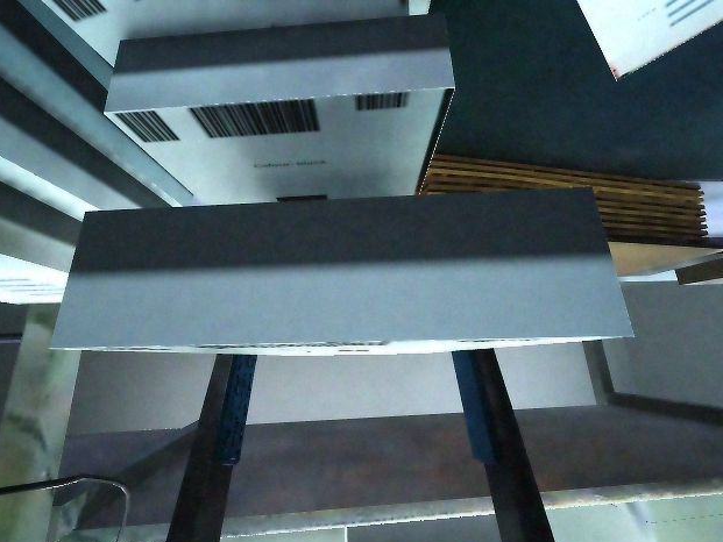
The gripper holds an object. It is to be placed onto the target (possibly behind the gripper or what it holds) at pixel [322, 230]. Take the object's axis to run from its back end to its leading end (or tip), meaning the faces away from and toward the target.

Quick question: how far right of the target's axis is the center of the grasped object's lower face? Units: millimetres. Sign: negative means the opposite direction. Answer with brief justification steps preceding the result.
Leading end at [351, 294], target at [322, 230]
Gap along the axis ≈ 36.2 mm
Pushed straight on, it lands at [348, 217]
Its miss has a component of 27.1 px right
Scale that way ≈ 2.07 px/mm
Offset = 27.1 / 2.07 = 13.1 mm
So: 13.1

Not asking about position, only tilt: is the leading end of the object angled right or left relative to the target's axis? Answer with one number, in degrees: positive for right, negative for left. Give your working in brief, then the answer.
Leading end at [351, 294]
20 mm back along its center line: [352, 342]
If it were straight, that would be at [353, 342]
The difference has a component of 0.9 px left
At about 2.42 px/mm, that's 0.9 / 2.42 = 0.4 mm
Its back end leans asin(0.4 / 20) = 1° that way, so its leading end points right
So: 1

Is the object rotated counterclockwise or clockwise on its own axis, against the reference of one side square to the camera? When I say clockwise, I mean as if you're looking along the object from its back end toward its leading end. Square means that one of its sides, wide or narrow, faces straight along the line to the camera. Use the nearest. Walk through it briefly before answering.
Across its leading end, its midline runs from [252, 297] to [455, 291]
Square to the camera, that would run from [250, 296] to [453, 292]
So it's rolled about 3° counterclockwise
So: Counterclockwise

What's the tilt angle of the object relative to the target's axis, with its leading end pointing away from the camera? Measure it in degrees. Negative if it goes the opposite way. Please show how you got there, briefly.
If it were straight, the object would be seen about 79° from end-on
It's seen about 78° from end-on
Its back end leans 79 - 78 = 1° towards the camera, so its leading end points away from the camera
So: 1

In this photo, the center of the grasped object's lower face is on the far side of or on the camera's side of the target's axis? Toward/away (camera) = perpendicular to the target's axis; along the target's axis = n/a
Camera's side

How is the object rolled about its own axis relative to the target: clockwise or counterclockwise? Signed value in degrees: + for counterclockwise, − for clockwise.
0

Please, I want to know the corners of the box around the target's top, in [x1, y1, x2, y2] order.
[99, 84, 458, 274]

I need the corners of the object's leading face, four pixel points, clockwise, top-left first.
[83, 210], [594, 185], [422, 316], [295, 319]

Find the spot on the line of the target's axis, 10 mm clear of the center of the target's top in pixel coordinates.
[322, 248]

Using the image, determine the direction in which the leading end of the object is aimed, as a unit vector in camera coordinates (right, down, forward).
[-0.02, -0.96, 0.27]

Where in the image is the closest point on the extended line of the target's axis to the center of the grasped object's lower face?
[322, 300]
